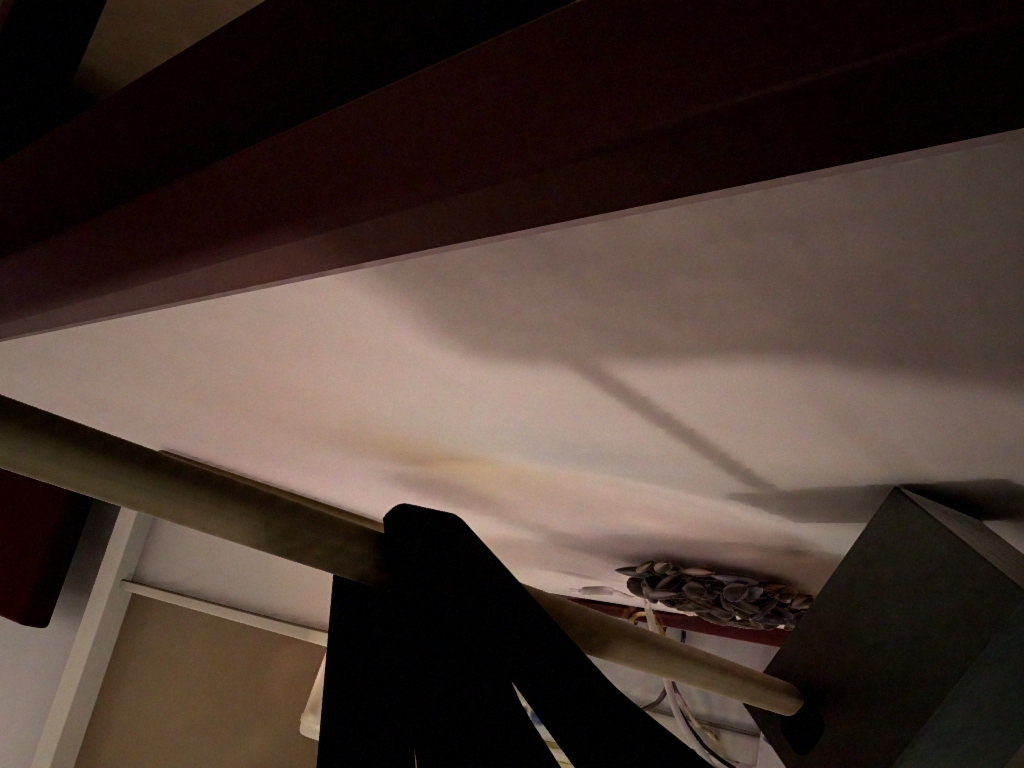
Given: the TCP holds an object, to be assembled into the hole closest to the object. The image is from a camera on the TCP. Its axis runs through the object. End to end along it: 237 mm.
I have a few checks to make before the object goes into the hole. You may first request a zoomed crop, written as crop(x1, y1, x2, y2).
crop(680, 598, 850, 768)
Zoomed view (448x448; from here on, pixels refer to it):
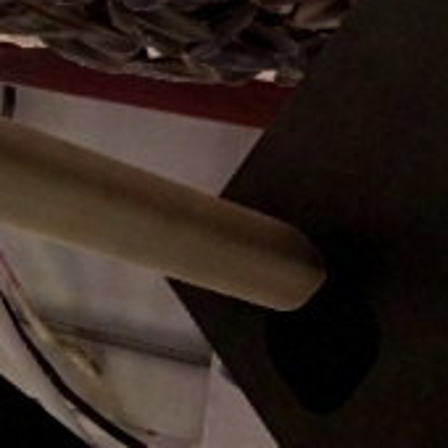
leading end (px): [291, 269]
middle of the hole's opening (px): [320, 335]
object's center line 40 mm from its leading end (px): [105, 205]
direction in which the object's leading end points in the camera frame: [0.60, 0.38, 0.70]
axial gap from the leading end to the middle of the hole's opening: 2.2 mm
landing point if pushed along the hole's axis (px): [308, 273]

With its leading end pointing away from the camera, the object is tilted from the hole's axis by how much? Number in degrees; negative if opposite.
21

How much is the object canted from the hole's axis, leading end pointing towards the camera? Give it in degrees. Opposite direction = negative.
-21

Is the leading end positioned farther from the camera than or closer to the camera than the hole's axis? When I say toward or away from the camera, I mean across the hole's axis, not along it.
farther

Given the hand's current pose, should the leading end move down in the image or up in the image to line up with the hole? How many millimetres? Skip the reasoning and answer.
down, 5.2 mm
